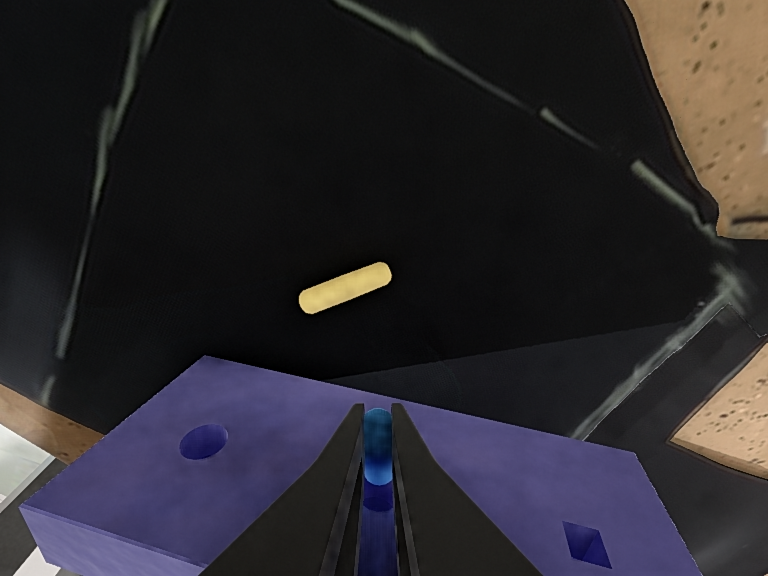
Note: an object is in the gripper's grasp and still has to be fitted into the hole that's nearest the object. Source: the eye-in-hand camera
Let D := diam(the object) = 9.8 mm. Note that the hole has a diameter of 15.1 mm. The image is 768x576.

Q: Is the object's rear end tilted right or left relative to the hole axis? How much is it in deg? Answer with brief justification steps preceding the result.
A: Leading end at [379, 474]
20 mm back along its center line: [377, 428]
If it were straight, that would be at [386, 428]
The difference has a component of 8.3 px left
At about 3.34 px/mm, that's 8.3 / 3.34 = 2.5 mm
Its rear end leans asin(2.5 / 20) = 7° that way, so its leading end points right
=> 7 degrees left

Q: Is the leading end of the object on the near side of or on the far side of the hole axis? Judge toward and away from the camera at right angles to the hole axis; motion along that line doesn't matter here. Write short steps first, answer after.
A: Leading end at [379, 474], hole at [378, 487]
Gap along the axis ≈ 2.4 mm
Pushed straight in, it lands at [379, 479]
Its miss has a component of 8.2 px to the far side
Scale that way ≈ 2.85 px/mm
Offset = 8.2 / 2.85 = 2.9 mm
=> far side

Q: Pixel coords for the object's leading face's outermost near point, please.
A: [377, 488]

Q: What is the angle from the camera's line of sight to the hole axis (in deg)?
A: 36

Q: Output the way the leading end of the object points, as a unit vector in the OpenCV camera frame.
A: [0.03, 0.91, 0.42]

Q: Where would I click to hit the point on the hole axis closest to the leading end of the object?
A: [379, 482]
